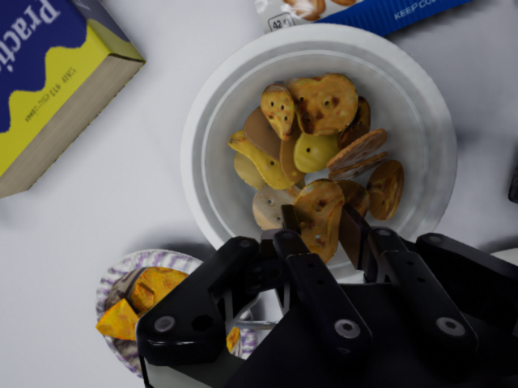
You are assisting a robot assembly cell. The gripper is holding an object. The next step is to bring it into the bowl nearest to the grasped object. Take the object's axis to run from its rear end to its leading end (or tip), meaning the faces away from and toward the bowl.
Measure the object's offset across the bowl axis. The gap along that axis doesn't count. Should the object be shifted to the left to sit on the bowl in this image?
Yes
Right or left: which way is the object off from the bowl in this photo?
It's off to the right.
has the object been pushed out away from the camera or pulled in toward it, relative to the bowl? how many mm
pushed out away from the camera, 28 mm
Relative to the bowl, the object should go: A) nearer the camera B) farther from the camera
A
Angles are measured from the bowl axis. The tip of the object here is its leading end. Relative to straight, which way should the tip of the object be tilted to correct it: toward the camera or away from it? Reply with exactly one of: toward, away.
away
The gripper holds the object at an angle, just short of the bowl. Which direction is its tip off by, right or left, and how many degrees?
Left, 7 degrees
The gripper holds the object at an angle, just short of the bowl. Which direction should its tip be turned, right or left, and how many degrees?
Right, 7 degrees
